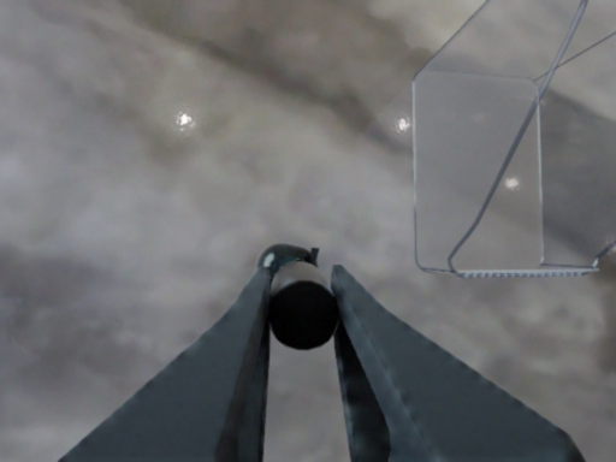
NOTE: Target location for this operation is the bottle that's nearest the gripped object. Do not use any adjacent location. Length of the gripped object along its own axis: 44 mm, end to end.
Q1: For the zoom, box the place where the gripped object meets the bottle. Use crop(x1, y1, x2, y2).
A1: crop(250, 220, 380, 350)
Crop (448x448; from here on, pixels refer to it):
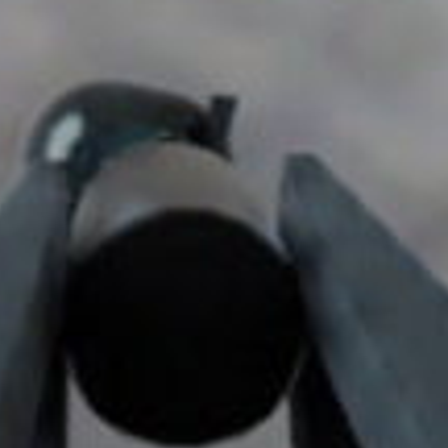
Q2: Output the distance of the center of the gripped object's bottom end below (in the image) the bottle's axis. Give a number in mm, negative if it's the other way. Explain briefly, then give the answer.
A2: Leading end at (168, 236), bottle at (177, 205)
Gap along the axis ≈ 3.5 mm
Pushed straight on, it lands at (164, 232)
Its miss has a component of 27.1 px toward the bottom of the picture
Scale that way ≈ 9.06 px/mm
Offset = 27.1 / 9.06 = 3.0 mm
=> 3.0
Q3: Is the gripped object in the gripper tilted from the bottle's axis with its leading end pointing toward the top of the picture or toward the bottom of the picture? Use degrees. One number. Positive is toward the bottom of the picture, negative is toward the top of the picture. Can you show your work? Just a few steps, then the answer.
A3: Leading end at (168, 236)
30 mm back along its center line: (178, 292)
If it were straight, that would be at (214, 274)
The difference has a component of 18.2 px toward the bottom of the picture
At about 11.86 px/mm, that's 18.2 / 11.86 = 1.5 mm
Its rear end leans asin(1.5 / 30) = 3° that way, so its leading end points toward the top of the picture
=> -3
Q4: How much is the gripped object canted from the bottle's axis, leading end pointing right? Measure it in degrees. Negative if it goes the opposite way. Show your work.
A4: Leading end at (168, 236)
30 mm back along its center line: (178, 292)
If it were straight, that would be at (214, 274)
The difference has a component of 35.1 px left
At about 11.64 px/mm, that's 35.1 / 11.64 = 3.0 mm
Its rear end leans asin(3.0 / 30) = 6° that way, so its leading end points right
=> 6
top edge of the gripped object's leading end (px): (168, 140)
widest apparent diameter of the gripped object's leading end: 192 px
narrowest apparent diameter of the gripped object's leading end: 187 px
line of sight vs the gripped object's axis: 9°
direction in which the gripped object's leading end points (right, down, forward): [-0.05, -0.01, 1.00]
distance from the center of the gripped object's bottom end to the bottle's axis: 3.3 mm
